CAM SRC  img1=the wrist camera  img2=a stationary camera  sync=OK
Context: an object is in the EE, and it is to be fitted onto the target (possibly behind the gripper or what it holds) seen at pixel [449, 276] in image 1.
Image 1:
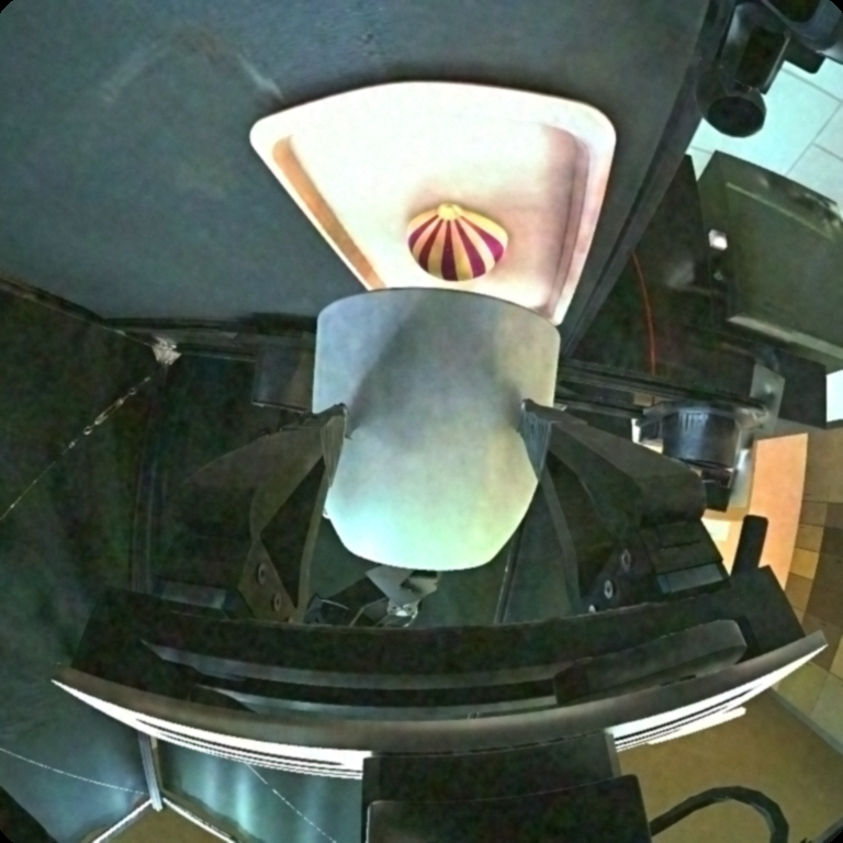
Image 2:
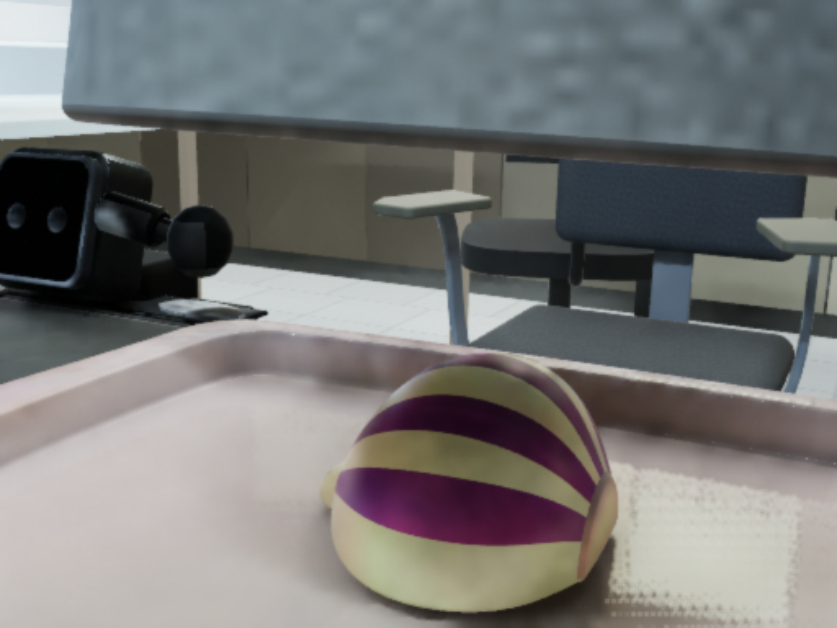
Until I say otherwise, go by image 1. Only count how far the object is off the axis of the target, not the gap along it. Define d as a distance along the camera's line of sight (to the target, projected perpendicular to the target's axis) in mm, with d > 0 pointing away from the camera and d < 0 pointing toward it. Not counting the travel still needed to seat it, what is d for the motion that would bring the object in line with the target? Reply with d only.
-2
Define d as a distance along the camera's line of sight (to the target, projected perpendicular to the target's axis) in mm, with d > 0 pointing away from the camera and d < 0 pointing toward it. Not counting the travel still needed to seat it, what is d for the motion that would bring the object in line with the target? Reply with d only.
-2
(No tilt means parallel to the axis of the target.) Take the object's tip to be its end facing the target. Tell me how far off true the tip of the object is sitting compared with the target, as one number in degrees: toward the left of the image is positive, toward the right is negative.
5°
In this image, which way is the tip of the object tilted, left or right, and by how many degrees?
Left, 5 degrees
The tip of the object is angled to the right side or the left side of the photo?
It is angled to the left side.
